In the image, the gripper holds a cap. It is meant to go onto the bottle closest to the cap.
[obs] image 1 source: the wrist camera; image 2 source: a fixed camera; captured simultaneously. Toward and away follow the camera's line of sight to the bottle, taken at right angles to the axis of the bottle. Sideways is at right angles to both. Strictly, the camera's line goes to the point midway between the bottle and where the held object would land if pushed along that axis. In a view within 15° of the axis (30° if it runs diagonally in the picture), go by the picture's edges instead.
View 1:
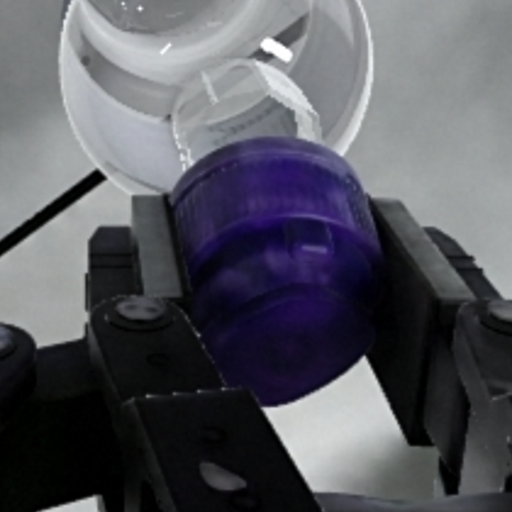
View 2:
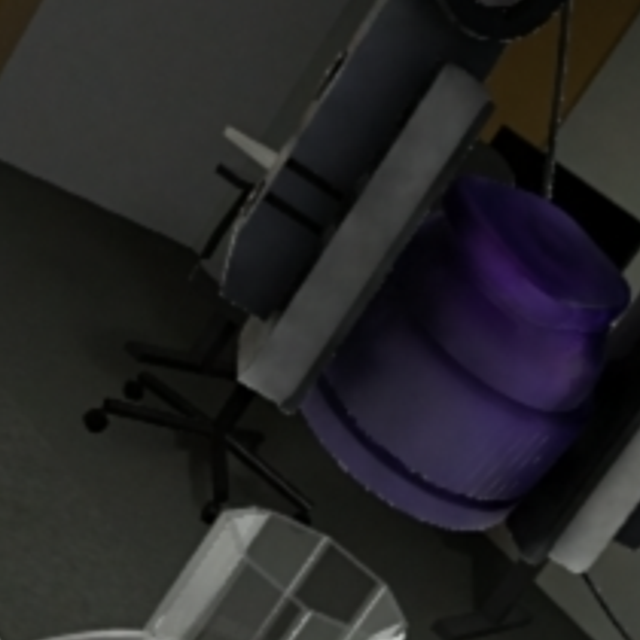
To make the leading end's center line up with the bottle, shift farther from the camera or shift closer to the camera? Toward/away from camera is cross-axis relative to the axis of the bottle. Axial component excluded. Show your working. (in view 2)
View 2: leading end at [405, 424], bottle at [317, 569]
View 1: leading end at [263, 212], bottle at [253, 158]
Let g be the gap along the axis, d the offset away from view 2's camera, and s the offset to the right in view 2
s ≈ -1.5 mm
In view 2 it looks 19.7 mm out along the axis: 0.94 g + 0.34 d = 19.7
In view 1 it looks 8.7 mm out along the axis: 0.4 g - 0.69 d + 0.6 s = 8.7
Solving: g = 21.5 mm, d = -1.5 mm
So: farther
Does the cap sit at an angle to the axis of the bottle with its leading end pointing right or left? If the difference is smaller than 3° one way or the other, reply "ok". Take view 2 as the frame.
left
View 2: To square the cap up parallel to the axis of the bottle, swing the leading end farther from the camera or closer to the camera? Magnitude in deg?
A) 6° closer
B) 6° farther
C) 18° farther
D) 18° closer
D
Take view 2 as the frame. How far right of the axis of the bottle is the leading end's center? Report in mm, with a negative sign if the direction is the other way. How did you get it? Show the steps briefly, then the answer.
Leading end at [405, 424], bottle at [317, 569]
Gap along the axis ≈ 21.5 mm
Pushed straight on, it lands at [305, 565]
Its miss has a component of 12.4 px left
Scale that way ≈ 8.24 px/mm
Offset = 12.4 / 8.24 = 1.5 mm
So: -1.5
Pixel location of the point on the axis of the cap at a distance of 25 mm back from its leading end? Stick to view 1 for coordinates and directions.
[287, 335]
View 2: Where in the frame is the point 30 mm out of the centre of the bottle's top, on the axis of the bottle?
[458, 371]
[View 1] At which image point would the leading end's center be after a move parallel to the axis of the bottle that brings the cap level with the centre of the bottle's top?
[243, 162]
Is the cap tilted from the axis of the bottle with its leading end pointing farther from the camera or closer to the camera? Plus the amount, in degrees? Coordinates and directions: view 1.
closer, 17°
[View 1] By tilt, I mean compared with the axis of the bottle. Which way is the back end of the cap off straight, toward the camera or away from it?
Away from the camera, by 17°.
